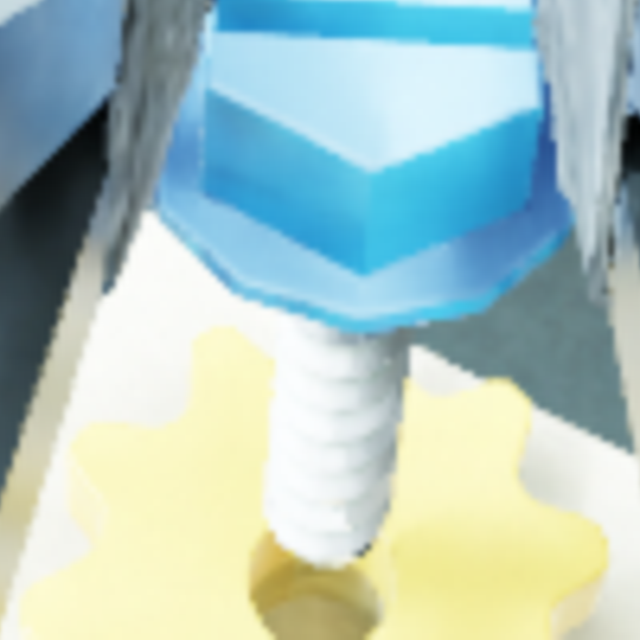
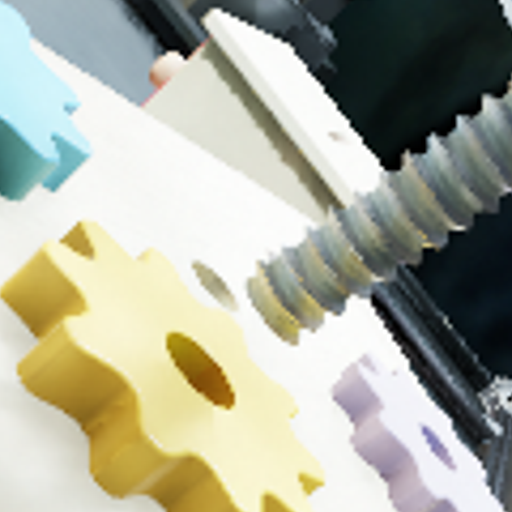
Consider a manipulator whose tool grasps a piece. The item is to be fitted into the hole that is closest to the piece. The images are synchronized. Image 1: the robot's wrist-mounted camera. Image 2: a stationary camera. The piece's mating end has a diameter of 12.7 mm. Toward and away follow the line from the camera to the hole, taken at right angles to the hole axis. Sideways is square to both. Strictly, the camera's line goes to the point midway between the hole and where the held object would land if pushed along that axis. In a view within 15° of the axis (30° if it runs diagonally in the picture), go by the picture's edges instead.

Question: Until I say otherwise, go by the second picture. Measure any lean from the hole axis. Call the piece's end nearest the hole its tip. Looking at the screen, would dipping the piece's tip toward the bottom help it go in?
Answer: Yes

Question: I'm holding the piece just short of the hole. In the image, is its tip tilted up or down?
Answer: Up

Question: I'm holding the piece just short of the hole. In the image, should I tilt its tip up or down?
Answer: Down
